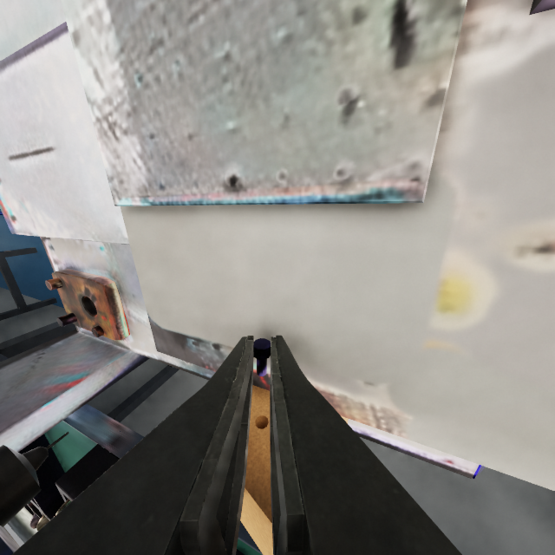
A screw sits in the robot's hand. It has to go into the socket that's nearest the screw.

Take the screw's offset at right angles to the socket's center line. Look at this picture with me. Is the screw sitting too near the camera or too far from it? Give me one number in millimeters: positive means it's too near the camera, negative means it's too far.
-3.7 mm

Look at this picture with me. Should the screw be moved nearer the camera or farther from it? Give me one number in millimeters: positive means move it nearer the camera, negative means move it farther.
+3.7 mm
